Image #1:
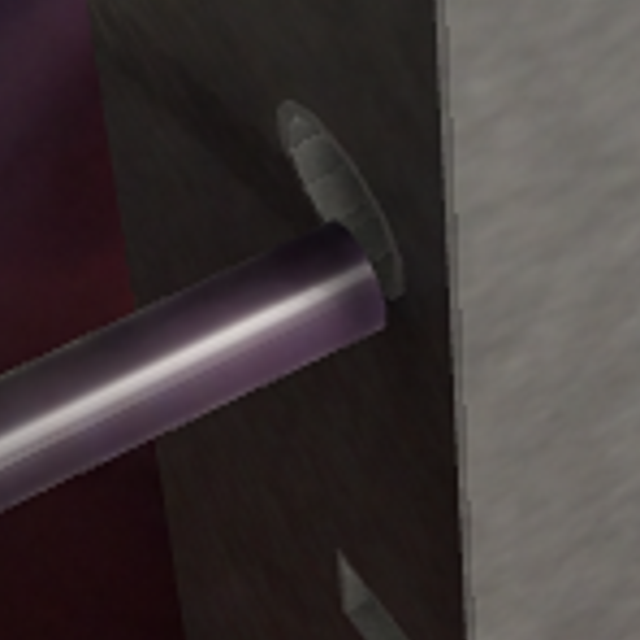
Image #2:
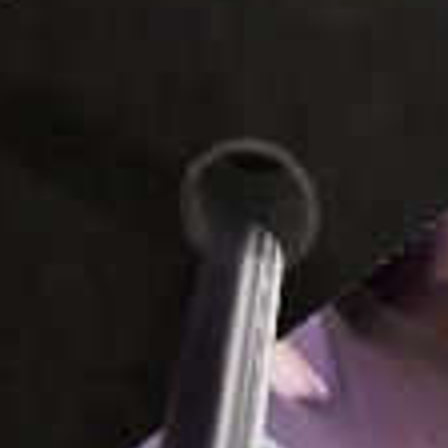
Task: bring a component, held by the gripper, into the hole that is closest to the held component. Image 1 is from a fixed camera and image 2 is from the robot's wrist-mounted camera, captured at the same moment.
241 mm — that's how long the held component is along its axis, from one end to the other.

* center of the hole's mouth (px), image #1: [340, 199]
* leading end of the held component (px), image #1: [357, 273]
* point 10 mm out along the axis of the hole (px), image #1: [211, 275]
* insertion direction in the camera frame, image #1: [0.85, -0.48, 0.24]
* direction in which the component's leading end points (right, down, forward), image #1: [0.87, -0.42, 0.26]
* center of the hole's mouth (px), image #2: [249, 208]
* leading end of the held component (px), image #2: [242, 259]
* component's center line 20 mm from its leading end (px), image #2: [232, 339]
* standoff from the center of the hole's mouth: 1.1 mm
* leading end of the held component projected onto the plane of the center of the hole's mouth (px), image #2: [243, 254]
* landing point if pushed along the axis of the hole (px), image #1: [371, 265]
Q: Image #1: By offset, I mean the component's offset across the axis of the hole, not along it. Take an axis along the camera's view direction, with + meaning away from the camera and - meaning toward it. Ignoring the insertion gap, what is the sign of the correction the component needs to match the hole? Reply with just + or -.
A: -
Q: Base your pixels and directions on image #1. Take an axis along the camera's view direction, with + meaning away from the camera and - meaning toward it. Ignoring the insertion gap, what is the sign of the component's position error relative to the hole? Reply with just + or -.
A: +
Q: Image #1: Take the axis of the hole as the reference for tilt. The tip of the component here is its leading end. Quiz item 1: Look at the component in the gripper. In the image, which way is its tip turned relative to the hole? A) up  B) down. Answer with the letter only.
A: B
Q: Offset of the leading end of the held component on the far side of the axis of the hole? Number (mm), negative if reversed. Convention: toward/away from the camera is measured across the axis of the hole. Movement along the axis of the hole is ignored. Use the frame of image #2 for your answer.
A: 4.9
